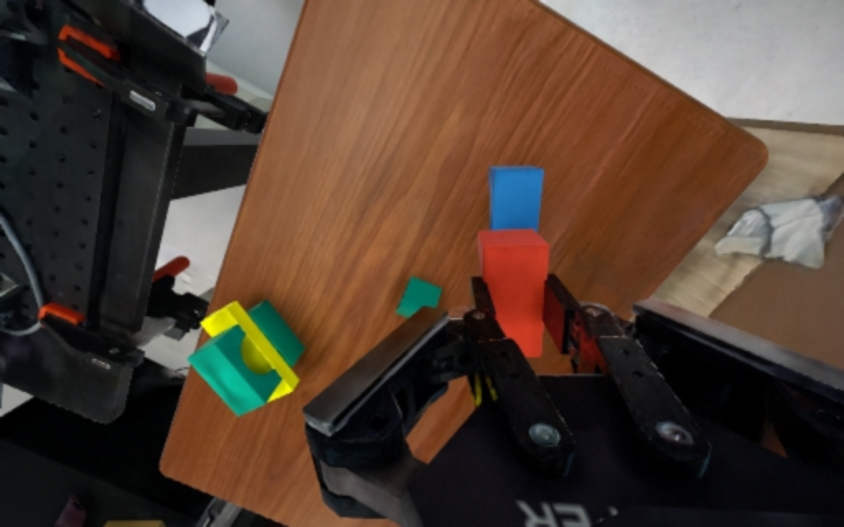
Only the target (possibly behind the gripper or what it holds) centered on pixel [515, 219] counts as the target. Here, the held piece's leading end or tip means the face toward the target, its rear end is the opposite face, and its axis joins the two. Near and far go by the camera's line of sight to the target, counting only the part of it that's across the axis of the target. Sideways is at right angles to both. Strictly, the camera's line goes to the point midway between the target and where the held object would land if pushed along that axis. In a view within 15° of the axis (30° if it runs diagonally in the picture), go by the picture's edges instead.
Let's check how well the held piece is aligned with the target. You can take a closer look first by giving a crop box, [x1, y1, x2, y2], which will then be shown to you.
[370, 170, 630, 430]
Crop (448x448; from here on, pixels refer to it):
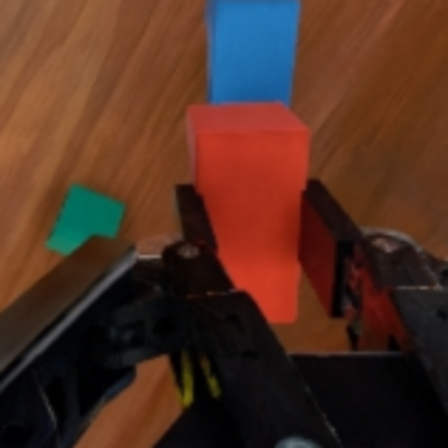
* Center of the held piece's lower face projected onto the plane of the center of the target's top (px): x=219, y=159
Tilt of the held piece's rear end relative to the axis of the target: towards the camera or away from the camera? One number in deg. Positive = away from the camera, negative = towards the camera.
0.7
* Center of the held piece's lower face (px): x=231, y=191
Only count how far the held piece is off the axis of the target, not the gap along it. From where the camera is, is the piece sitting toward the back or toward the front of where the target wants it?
back
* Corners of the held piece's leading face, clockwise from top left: x=186, y=104, x=283, y=100, x=273, y=271, x=186, y=272
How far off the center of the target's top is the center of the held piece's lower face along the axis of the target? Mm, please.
Hard to tell at this size: roughly 18 to 41 mm. A closer look would help.
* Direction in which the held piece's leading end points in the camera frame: [0.06, -0.35, 0.93]
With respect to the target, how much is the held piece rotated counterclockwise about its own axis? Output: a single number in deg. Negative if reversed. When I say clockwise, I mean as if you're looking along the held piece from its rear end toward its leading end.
2.1
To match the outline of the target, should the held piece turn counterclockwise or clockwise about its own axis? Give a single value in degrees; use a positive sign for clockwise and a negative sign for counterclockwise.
2.1
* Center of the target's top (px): x=251, y=86
